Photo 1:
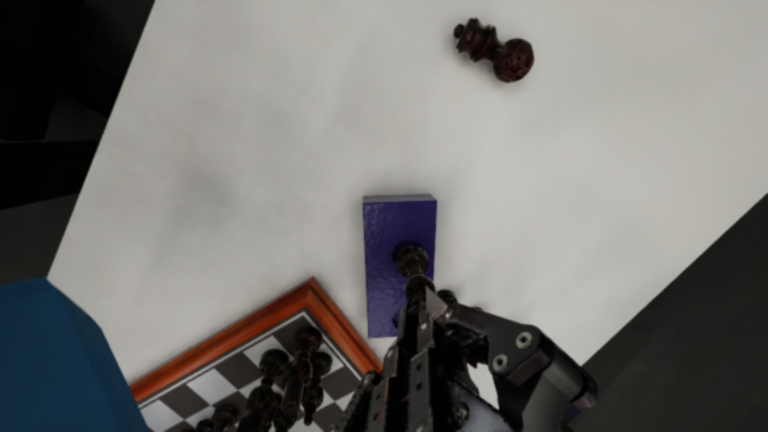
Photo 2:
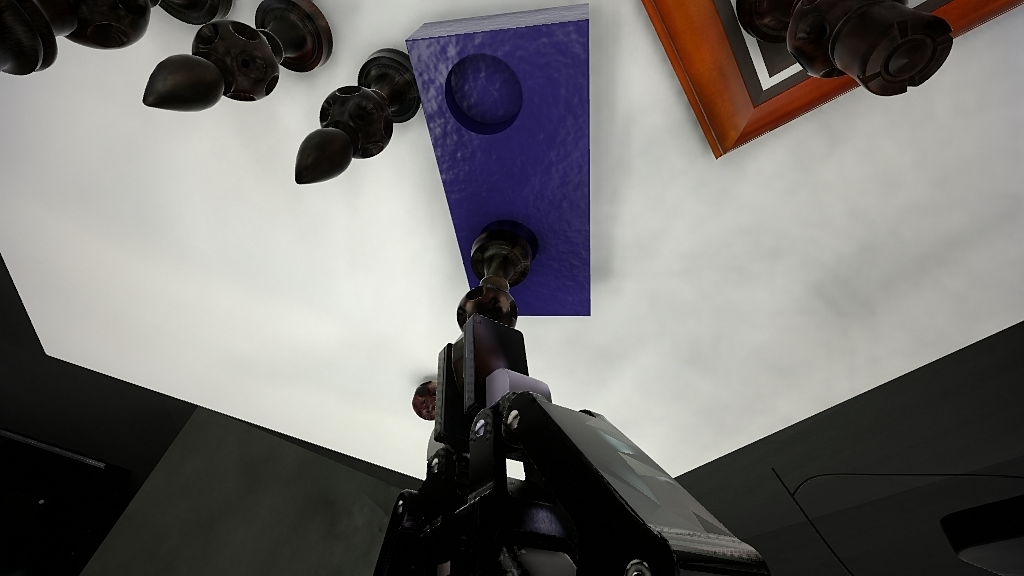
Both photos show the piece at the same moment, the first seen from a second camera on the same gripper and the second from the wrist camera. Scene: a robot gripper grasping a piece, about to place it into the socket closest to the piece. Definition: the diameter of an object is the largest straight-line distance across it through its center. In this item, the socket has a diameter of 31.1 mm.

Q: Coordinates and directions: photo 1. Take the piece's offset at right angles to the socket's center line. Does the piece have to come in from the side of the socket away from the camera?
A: Yes
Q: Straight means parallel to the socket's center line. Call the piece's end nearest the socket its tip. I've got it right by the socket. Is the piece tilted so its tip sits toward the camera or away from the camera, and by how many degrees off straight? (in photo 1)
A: Tip toward the camera, 3°
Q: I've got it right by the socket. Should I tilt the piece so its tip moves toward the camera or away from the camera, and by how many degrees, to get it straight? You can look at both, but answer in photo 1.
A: Tip away from the camera, 3°
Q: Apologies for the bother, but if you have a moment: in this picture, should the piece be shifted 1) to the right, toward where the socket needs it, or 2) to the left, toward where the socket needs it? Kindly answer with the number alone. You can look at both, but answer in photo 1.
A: 2
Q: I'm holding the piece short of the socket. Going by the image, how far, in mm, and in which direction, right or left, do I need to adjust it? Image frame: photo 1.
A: 1.5 mm, left
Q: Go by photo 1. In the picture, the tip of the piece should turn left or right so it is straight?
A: left
